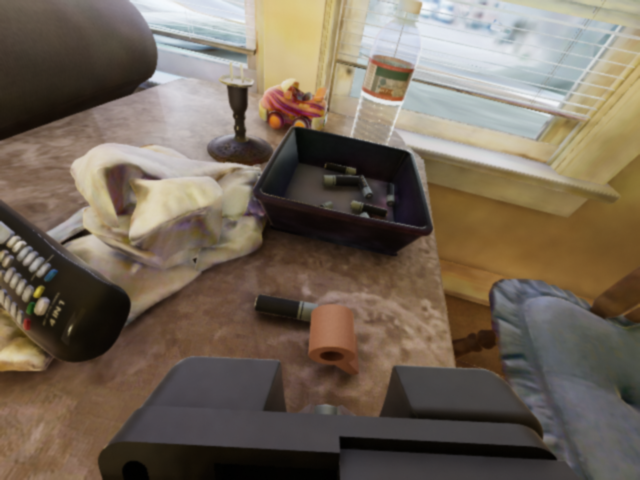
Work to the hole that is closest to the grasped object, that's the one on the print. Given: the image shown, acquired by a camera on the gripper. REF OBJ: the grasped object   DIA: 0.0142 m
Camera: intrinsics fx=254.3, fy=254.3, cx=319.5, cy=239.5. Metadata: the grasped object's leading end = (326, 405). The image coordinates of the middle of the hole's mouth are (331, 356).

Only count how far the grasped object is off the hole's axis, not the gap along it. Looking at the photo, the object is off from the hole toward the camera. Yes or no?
No
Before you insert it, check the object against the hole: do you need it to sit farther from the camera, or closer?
Closer
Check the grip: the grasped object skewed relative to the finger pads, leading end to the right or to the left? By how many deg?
Can't tell exactly from this view: somewhere between 5.0° left and 27.0° right. I'd look again from closer, or from another side.
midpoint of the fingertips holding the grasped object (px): (324, 412)
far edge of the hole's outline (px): (331, 360)
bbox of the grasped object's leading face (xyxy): [313, 402, 338, 408]
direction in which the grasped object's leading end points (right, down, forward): [0.06, -0.71, 0.70]
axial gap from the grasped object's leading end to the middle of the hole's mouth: 25.4 mm
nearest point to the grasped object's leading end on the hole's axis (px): (331, 403)
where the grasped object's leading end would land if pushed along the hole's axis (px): (327, 359)
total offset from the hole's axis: 5.5 mm
